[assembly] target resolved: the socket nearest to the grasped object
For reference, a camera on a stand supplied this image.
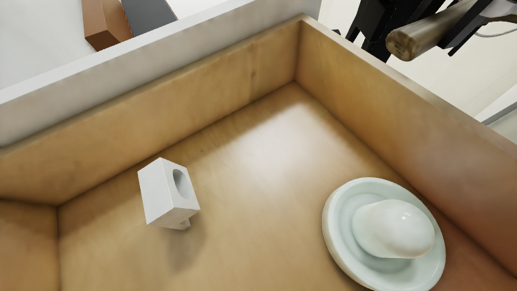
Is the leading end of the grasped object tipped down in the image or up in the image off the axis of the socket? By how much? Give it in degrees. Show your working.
Leading end at (399, 46)
50 mm back along its center line: (448, 23)
If it were straight, that would be at (449, 14)
The difference has a component of 7.0 px down in the image
At about 1.13 px/mm, that's 7.0 / 1.13 = 6.2 mm
Its rear end leans asin(6.2 / 50) = 7° that way, so its leading end points up in the image
Answer: 7 deg up
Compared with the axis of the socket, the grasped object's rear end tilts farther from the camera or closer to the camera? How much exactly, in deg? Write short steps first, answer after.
If it were straight, the grasped object would be seen about 131° from end-on
It's seen about 134° from end-on
Its rear end leans 134 - 131 = 3° farther from the camera, so its leading end points closer to the camera
Answer: 3 deg farther
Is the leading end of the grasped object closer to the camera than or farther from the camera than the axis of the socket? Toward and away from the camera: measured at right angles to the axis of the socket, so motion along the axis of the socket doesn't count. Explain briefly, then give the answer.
Leading end at (399, 46), socket at (182, 183)
Gap along the axis ≈ 234.1 mm
Pushed straight in, it lands at (181, 185)
Its miss has a component of 1.6 px closer to the camera
Scale that way ≈ 0.54 px/mm
Offset = 1.6 / 0.54 = 3.0 mm
Answer: closer
